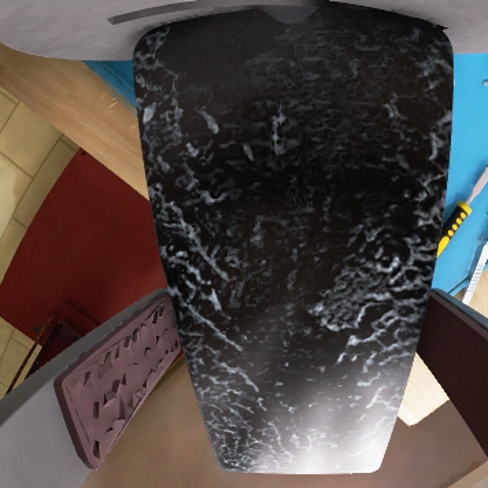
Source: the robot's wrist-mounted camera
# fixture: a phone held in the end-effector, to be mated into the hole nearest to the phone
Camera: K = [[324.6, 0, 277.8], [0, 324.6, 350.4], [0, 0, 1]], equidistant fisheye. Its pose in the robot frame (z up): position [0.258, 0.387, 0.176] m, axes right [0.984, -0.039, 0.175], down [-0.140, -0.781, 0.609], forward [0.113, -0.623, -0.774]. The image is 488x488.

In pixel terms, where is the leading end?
(290, 8)
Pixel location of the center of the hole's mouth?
(291, 1)
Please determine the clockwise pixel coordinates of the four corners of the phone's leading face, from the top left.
(144, 29), (437, 21), (434, 24), (148, 31)
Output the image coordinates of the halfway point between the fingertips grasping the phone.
(299, 319)
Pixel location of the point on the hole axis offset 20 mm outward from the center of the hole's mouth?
(294, 79)
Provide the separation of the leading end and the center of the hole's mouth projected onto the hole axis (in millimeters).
1.1 mm
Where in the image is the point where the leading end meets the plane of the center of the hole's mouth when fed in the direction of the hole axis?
(290, 4)
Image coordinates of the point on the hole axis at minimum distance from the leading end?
(291, 5)
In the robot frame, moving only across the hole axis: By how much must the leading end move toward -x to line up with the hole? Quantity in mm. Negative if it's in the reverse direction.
+0.2
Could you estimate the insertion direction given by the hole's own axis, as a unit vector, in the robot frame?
[0.00, 1.00, 0.00]
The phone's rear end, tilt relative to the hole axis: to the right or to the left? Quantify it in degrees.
Right, 0.2°
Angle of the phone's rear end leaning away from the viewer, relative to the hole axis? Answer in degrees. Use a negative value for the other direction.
-1.0
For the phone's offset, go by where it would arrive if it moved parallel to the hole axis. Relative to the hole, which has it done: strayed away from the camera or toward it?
away
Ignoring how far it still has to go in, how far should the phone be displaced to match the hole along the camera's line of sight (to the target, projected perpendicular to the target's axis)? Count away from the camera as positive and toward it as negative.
-2.0 mm
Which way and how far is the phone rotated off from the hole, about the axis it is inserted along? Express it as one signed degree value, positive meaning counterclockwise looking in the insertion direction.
+12.8°
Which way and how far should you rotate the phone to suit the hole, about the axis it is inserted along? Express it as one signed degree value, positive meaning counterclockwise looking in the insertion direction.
-12.8°
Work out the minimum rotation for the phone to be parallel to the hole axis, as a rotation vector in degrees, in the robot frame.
[1, 0, 0]
